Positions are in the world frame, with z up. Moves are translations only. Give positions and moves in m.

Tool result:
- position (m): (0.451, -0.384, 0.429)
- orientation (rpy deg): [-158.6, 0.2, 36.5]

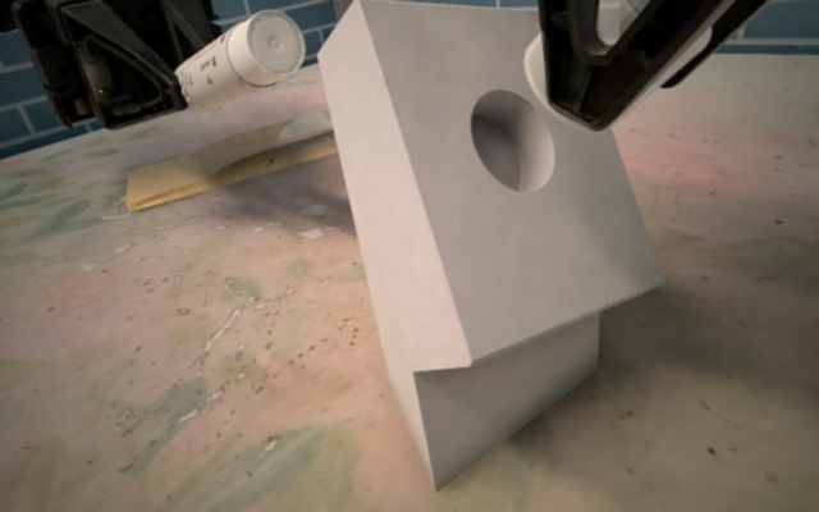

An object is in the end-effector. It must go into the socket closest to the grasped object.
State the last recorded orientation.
[-158.6, 0.2, 36.5]

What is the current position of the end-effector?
(0.451, -0.384, 0.429)
